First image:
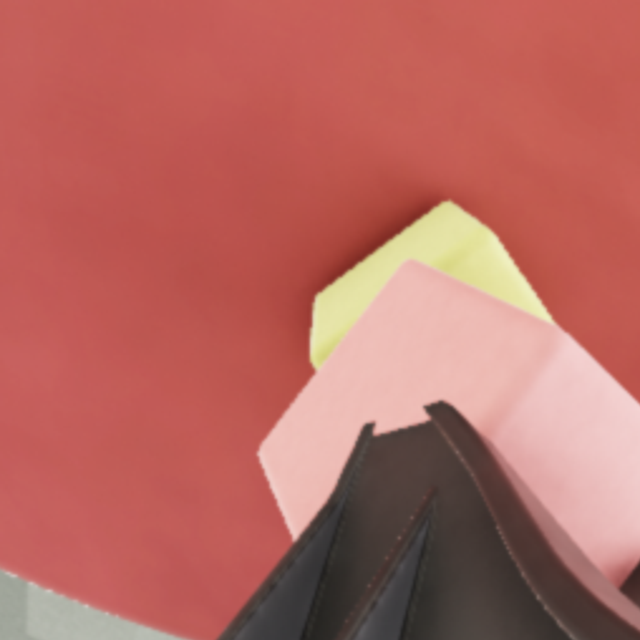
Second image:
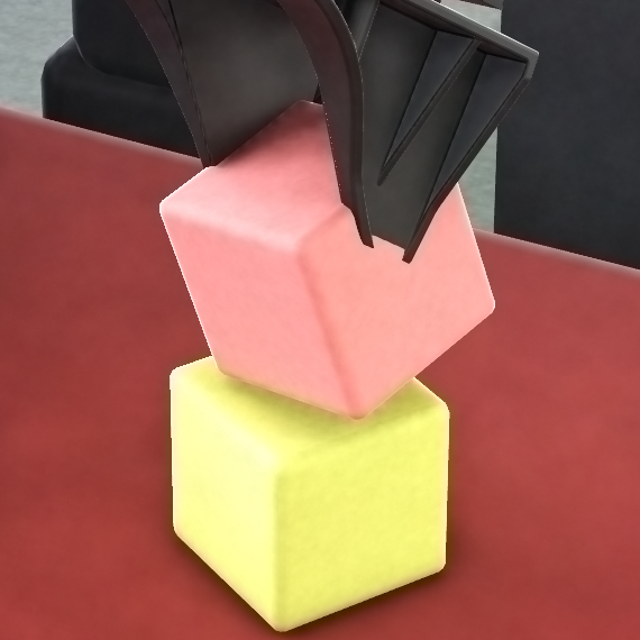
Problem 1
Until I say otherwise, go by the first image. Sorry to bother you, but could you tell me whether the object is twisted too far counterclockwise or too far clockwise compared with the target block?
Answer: Counterclockwise

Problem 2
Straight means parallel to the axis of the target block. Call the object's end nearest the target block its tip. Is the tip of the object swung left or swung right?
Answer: It's swung left.

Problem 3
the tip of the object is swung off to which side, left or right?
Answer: left

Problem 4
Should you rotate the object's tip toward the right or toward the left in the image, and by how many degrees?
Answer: Toward the right, 16°

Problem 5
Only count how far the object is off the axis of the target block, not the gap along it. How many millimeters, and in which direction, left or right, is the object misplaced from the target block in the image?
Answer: 14.8 mm, left

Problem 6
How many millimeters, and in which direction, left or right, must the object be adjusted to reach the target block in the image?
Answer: 14.8 mm, right
